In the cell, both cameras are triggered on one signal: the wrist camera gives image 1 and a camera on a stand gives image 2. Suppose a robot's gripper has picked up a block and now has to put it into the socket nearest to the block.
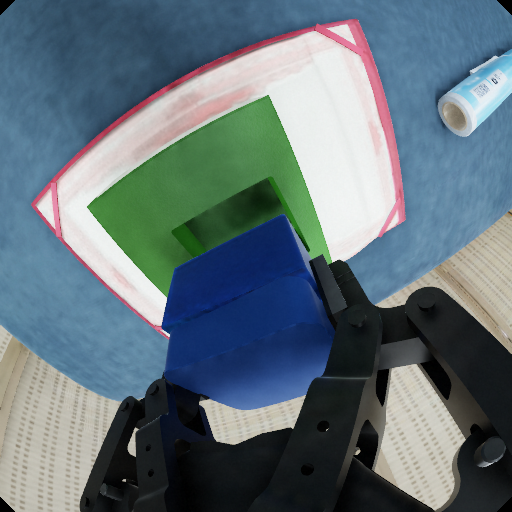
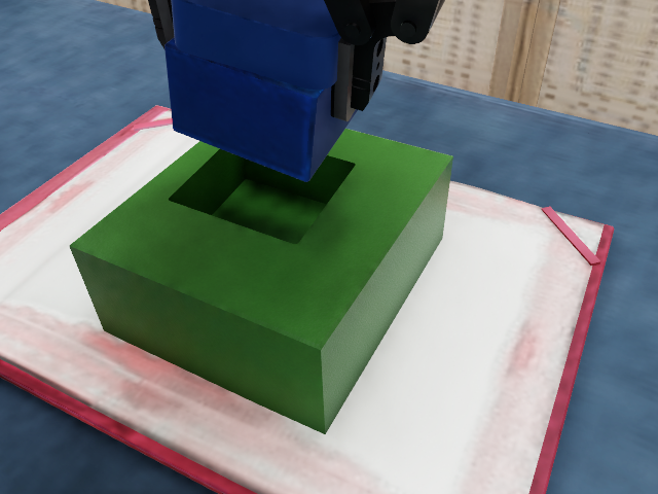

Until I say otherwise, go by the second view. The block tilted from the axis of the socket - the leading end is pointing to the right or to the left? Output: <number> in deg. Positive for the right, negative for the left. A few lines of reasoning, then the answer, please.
Leading end at (269, 120)
50 mm back along its center line: (273, 5)
If it were straight, that would be at (257, 1)
The difference has a component of 14.8 px to the right
At about 2.72 px/mm, that's 14.8 / 2.72 = 5.4 mm
Its rear end leans asin(5.4 / 50) = 6° that way, so its leading end points to the left
Answer: -6

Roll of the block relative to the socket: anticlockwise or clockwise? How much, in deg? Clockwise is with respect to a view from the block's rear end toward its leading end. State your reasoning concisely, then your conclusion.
Across its leading end, its midline runs from (204, 96) to (338, 145)
Matched to the socket, that would run from (206, 95) to (336, 147)
So it's rolled about 3° anticlockwise
Answer: anticlockwise, 3°

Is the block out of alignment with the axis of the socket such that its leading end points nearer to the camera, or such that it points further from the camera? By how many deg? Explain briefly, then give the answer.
If it were straight, the block would be seen about 60° from end-on
It's seen about 56° from end-on
Its rear end leans 60 - 56 = 4° nearer to the camera, so its leading end points further from the camera
Answer: further, 4°

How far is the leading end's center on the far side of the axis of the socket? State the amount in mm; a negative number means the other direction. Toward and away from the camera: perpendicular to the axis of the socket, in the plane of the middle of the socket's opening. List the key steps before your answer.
The second view: leading end at (269, 120), socket at (264, 181)
The first view: leading end at (255, 278), socket at (246, 241)
Let g be the gap along the axis, d the offset away from the second view's camera, and s the offset to the right in the second view
s ≈ 5.0 mm
In the second view it looks 25.2 mm out along the axis: 0.81 g + 0.58 d - 0.01 s = 25.2
In the first view it looks -2.0 mm across the axis (right is positive): 0.71 d - 0.7 s = -2.0
Solving: g = 29.7 mm, d = 2.1 mm
Answer: 2.1
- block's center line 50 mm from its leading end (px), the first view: (266, 362)
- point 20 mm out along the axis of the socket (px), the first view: (252, 259)
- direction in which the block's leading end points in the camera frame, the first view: [-0.09, -0.61, 0.79]
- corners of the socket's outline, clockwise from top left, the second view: (160, 197), (239, 130), (363, 165), (295, 244)
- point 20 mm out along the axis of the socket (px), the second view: (260, 143)
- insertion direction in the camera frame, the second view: [0.02, 0.74, 0.67]
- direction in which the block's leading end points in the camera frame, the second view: [-0.09, 0.70, 0.71]
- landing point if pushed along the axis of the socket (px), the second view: (275, 177)
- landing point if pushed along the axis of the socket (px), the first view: (245, 249)

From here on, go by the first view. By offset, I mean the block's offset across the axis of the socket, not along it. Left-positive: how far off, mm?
1.9 mm

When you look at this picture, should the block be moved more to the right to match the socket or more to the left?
right
